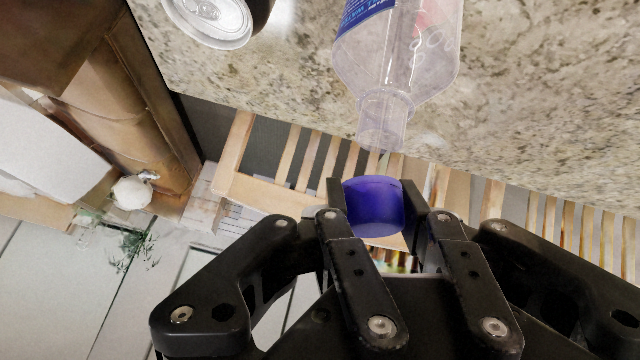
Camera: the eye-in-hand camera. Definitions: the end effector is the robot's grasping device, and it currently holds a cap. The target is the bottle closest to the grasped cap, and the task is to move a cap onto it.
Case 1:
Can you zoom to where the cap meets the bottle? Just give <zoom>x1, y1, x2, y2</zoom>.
<zoom>290, 70, 460, 240</zoom>
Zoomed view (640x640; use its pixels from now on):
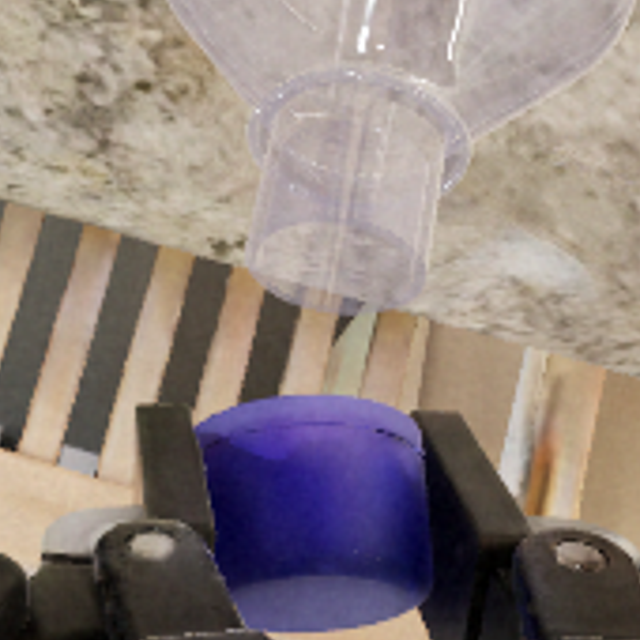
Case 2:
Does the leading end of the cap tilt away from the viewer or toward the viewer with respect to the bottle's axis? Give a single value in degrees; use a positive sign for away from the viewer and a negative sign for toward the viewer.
1
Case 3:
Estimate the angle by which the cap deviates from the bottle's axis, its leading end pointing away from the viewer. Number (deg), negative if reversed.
1
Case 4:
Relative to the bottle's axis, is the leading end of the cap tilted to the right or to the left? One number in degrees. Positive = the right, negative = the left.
-13
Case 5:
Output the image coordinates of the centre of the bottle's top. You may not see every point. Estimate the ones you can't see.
(333, 268)
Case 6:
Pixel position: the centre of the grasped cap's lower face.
(299, 444)
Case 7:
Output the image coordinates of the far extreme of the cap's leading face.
(291, 488)
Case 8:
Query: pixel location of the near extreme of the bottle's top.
(343, 216)
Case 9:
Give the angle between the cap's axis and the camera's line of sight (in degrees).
66°
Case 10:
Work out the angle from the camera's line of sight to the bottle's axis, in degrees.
58°
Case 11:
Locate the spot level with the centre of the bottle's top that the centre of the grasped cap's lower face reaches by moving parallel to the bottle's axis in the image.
(331, 275)
